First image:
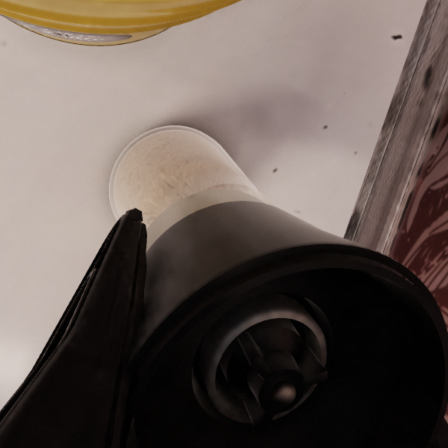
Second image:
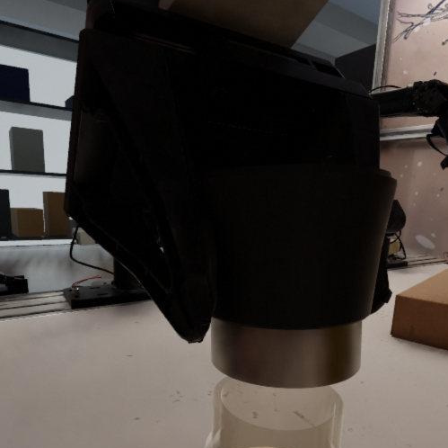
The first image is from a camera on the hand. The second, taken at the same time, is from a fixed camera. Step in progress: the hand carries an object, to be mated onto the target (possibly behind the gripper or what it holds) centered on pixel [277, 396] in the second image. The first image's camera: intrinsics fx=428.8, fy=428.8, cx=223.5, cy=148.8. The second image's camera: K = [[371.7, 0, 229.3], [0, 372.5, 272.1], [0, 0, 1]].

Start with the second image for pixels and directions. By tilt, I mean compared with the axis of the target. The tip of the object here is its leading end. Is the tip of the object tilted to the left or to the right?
The tip is tilted to the right.
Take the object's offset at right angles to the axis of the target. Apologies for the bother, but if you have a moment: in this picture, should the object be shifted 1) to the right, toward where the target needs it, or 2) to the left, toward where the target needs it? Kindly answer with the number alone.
2
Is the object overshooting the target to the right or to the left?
right
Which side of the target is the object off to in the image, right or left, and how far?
Right, 1.3 mm
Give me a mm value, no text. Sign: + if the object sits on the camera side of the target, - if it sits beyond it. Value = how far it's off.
-6.7
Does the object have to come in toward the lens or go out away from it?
in
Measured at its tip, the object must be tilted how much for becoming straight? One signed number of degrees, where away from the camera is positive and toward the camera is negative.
+4°
